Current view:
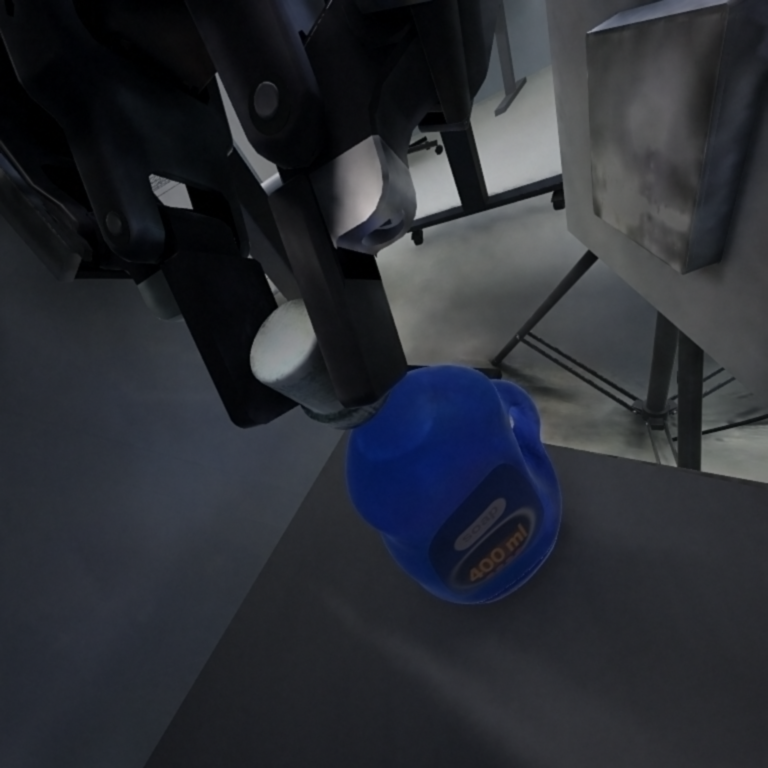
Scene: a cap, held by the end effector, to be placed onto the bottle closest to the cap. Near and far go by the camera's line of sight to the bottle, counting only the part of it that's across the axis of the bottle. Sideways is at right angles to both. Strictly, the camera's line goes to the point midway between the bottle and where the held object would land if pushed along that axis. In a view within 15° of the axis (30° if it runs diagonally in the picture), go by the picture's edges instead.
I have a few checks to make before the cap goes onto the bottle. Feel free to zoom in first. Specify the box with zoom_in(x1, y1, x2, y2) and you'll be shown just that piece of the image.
zoom_in(250, 260, 450, 460)
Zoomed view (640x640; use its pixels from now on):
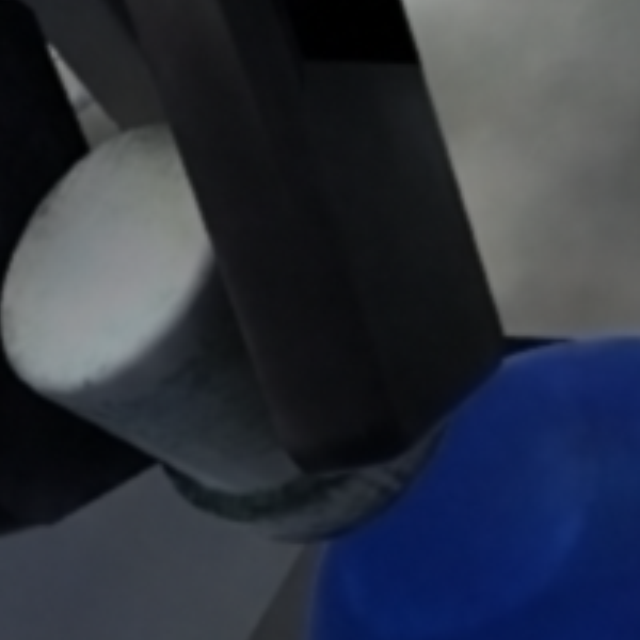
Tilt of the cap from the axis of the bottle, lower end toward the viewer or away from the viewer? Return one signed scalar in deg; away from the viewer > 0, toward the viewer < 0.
14
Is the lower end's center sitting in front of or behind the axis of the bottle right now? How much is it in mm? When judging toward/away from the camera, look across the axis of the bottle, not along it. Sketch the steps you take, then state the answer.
Lower end at (328, 395), bottle at (474, 435)
Gap along the axis ≈ 8.6 mm
Pushed straight on, it lands at (379, 456)
Its miss has a component of 41.0 px away from the viewer
Scale that way ≈ 7.61 px/mm
Offset = 41.0 / 7.61 = 5.4 mm
Answer: Behind, 5.4 mm
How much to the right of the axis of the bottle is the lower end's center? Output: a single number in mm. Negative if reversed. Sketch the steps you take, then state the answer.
Lower end at (328, 395), bottle at (474, 435)
Gap along the axis ≈ 8.6 mm
Pushed straight on, it lands at (379, 456)
Its miss has a component of 89.1 px to the left
Scale that way ≈ 11.63 px/mm
Offset = 89.1 / 11.63 = 7.7 mm
Answer: -7.7
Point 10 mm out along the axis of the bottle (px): (419, 357)
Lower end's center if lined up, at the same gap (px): (428, 369)
